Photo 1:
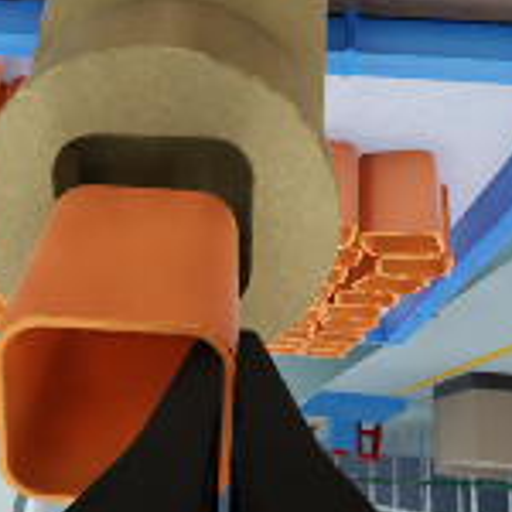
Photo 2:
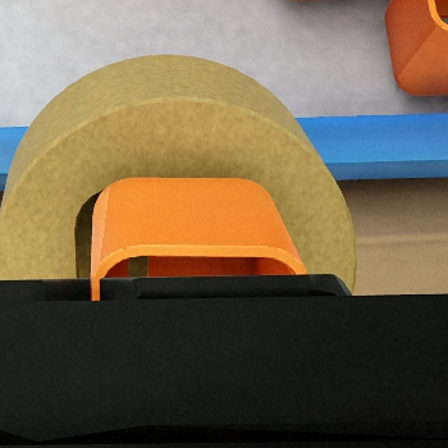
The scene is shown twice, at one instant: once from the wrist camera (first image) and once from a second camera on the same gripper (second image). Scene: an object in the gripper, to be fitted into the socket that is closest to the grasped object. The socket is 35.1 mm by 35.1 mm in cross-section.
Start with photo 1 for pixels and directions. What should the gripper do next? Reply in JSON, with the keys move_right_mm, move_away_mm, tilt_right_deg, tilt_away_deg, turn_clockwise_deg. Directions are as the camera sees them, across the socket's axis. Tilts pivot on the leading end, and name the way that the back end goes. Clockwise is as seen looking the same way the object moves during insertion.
{"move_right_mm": 0.3, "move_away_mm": -5.2, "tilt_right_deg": -1, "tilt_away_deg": -1, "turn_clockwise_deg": -2}
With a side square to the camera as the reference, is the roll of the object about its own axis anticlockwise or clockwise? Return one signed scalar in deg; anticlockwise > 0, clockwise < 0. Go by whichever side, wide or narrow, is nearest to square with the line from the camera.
8
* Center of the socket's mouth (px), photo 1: [153, 225]
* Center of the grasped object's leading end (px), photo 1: [144, 263]
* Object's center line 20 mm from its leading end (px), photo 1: [128, 341]
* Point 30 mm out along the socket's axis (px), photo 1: [129, 338]
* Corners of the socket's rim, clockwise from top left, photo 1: [49, 132], [255, 138], [249, 311], [60, 305]
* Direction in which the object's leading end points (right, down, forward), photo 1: [0.02, -0.36, 0.93]
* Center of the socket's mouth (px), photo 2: [172, 276]
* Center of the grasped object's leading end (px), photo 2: [181, 259]
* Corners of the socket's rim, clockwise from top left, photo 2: [72, 188], [272, 182], [266, 359], [79, 364]
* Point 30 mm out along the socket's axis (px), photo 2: [185, 352]
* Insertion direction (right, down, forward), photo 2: [0.04, -0.39, 0.92]
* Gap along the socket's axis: 0.41 cm
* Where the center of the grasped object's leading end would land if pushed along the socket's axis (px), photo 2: [179, 250]
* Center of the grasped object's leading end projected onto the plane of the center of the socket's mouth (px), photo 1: [146, 250]
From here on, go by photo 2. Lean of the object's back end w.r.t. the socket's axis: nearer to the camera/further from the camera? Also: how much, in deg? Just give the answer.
1° nearer
